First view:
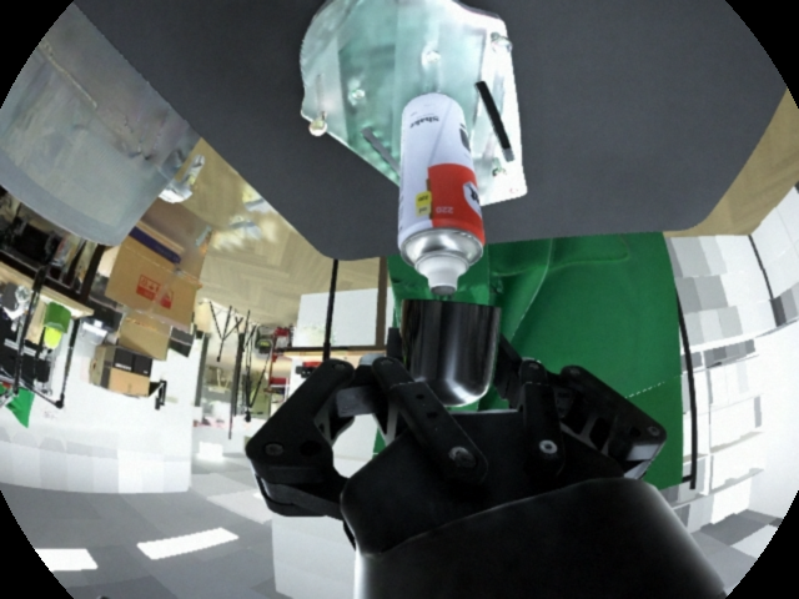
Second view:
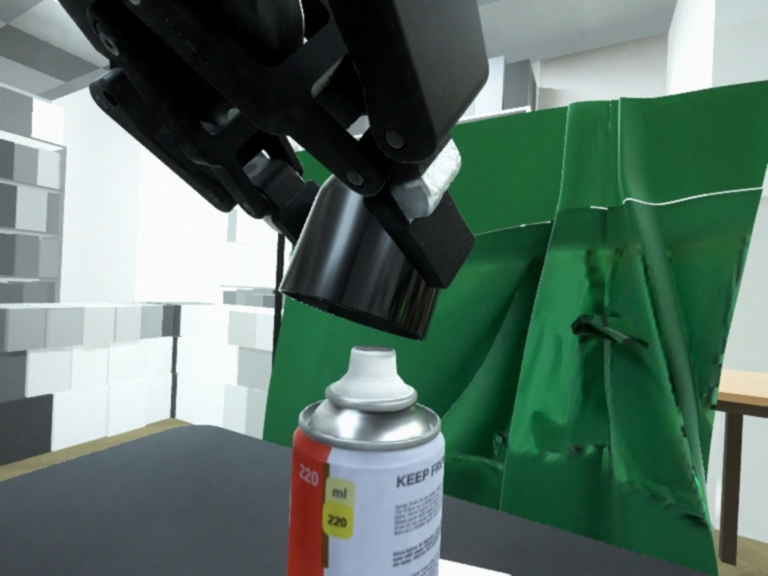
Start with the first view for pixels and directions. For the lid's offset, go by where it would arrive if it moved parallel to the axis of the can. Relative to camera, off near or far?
Near
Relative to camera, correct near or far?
Far
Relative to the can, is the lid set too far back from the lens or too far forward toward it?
Too far forward toward the lens, 6.8 mm.
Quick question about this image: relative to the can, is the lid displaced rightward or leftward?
It's displaced rightward.
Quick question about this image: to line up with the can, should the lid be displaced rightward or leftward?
It should be displaced leftward.
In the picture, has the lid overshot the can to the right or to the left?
It has overshot to the right.
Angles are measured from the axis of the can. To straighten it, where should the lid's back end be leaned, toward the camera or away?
It should be leaned toward the camera.
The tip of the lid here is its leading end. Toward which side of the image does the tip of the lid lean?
Right
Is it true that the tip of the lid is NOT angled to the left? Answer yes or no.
yes
